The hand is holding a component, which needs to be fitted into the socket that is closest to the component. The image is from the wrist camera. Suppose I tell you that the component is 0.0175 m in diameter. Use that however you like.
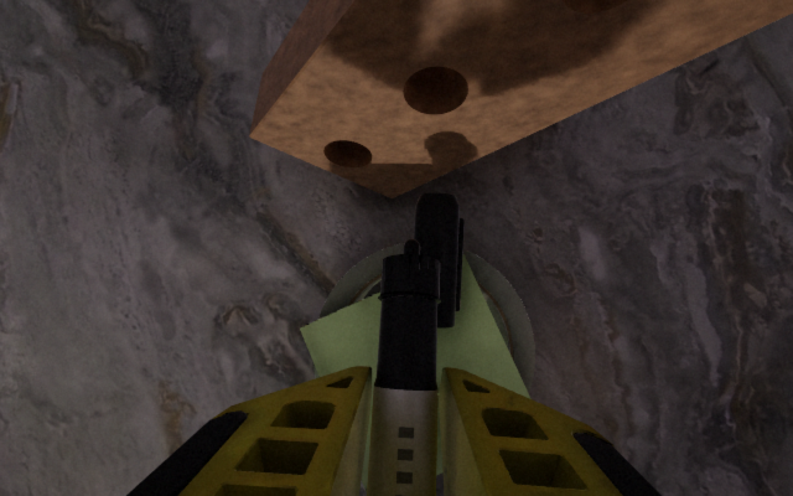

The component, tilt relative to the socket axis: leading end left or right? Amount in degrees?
0.0°

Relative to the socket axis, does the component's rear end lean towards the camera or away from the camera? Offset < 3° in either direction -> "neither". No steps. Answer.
neither

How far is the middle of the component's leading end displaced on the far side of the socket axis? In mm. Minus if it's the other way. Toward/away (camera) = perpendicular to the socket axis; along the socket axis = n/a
+3.7

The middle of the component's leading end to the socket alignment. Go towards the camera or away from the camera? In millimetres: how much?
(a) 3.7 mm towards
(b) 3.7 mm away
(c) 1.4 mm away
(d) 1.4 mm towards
a

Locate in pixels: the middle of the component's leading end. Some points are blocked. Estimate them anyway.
[412, 239]

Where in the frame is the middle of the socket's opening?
[435, 92]

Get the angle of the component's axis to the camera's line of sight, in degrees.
70.3

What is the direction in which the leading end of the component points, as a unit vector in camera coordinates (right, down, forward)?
[0.05, -0.95, 0.31]

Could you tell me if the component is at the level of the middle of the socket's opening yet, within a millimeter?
No

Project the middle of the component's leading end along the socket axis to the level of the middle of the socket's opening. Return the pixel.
[417, 100]
